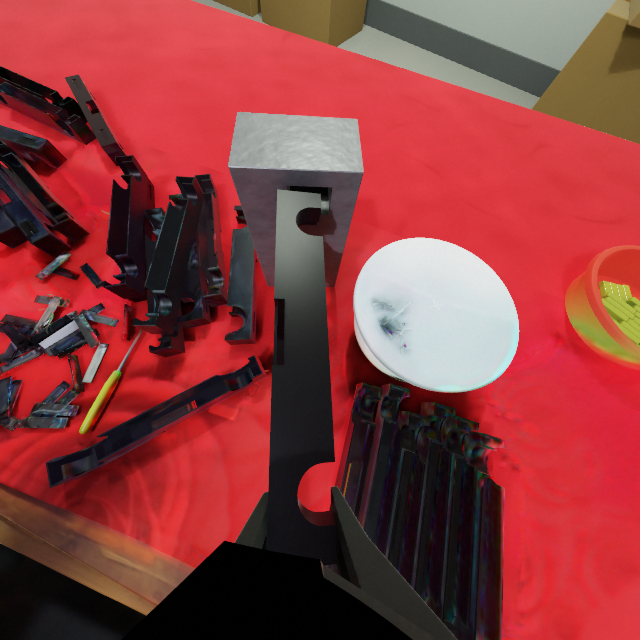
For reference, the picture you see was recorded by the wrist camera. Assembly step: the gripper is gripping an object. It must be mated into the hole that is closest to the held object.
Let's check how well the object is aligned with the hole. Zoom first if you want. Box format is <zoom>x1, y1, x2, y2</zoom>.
<zoom>210, 140, 420, 350</zoom>
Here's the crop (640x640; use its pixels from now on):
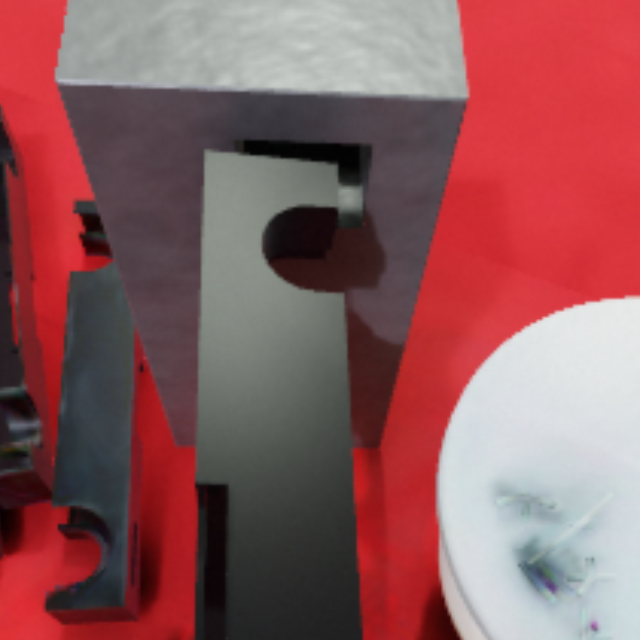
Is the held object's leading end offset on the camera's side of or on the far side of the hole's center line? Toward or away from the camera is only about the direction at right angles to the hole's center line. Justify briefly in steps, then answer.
Leading end at [268, 196], hole at [302, 186]
Gap along the axis ≈ 11.4 mm
Pushed straight in, it lands at [269, 160]
Its miss has a component of 25.1 px towards the camera
Scale that way ≈ 3.51 px/mm
Offset = 25.1 / 3.51 = 7.2 mm
Answer: camera's side
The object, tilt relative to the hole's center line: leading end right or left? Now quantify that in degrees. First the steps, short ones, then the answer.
Leading end at [268, 196]
50 mm back along its center line: [270, 382]
If it were straight, that would be at [265, 380]
The difference has a component of 5.5 px right
At about 4.83 px/mm, that's 5.5 / 4.83 = 1.1 mm
Its tail end leans asin(1.1 / 50) = 1° that way, so its leading end points left
Answer: 1° left
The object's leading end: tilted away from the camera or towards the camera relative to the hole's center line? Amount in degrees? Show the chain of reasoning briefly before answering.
If it were straight, the object would be seen about 43° from end-on
It's seen about 44° from end-on
Its tail end leans 44 - 43 = 1° away from the camera, so its leading end points towards the camera
Answer: 1° towards
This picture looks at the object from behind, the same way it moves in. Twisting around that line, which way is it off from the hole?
Clockwise.
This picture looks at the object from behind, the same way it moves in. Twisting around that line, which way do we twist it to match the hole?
Counterclockwise.
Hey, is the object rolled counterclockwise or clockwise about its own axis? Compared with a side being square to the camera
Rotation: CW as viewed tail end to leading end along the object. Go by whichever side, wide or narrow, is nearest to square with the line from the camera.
clockwise
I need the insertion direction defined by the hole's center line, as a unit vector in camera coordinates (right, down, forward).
[-0.02, -0.94, 0.34]
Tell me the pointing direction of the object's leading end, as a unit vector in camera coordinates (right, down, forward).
[-0.04, -0.94, 0.33]
